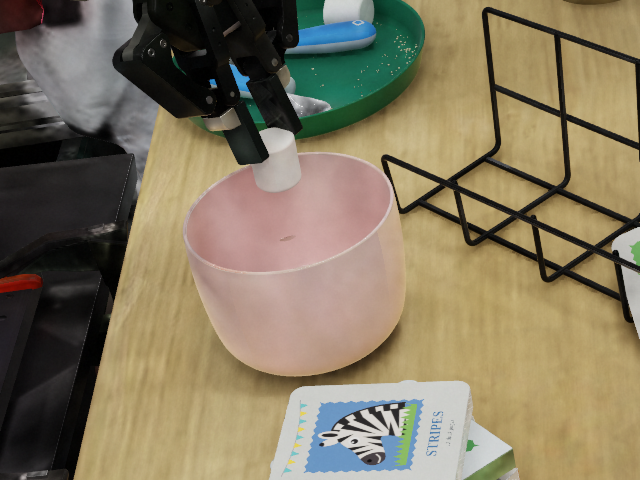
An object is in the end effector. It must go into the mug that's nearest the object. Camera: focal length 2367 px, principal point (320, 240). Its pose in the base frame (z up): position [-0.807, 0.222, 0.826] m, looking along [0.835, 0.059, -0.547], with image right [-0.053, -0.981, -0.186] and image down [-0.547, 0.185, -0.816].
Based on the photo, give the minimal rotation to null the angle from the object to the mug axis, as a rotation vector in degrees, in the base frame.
[-2, -1, 0]

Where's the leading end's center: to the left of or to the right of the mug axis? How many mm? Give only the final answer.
Left, 1.2 mm

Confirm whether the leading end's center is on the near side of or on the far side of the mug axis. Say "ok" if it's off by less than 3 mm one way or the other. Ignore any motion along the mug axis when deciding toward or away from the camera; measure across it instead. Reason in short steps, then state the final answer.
Leading end at (278, 182), mug at (289, 216)
Gap along the axis ≈ 14.8 mm
Pushed straight in, it lands at (283, 203)
Its miss has a component of 14.0 px to the far side
Scale that way ≈ 0.91 px/mm
Offset = 14.0 / 0.91 = 15.4 mm
Final answer: Far side

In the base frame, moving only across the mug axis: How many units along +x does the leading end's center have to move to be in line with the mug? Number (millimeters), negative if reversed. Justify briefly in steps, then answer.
Move right ≈ 1.2 mm, along [0.08, -1.00, 0.00]
Move to the far side ≈ -15.4 mm, along [1.00, 0.08, 0.00]
x: 1.2 × 0.08 + -15.4 × 1.0 = -15.3 mm
Final answer: -15.3

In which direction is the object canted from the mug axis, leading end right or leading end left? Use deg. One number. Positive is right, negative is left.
-2

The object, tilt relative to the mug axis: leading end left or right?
Left

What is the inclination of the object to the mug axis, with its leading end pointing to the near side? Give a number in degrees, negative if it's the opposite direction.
1

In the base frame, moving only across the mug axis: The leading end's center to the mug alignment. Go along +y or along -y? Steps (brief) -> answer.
Move right ≈ 1.2 mm, along [0.08, -1.00, 0.00]
Move to the far side ≈ -15.4 mm, along [1.00, 0.08, 0.00]
y: 1.2 × -1.0 + -15.4 × 0.08 = -2.4 mm
Final answer: -y
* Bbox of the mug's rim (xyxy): [188, 158, 391, 277]
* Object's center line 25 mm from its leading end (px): (271, 145)
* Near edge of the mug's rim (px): (302, 272)
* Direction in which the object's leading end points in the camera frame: [0.16, 0.83, 0.53]
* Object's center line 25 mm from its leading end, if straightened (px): (270, 146)
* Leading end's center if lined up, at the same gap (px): (284, 195)
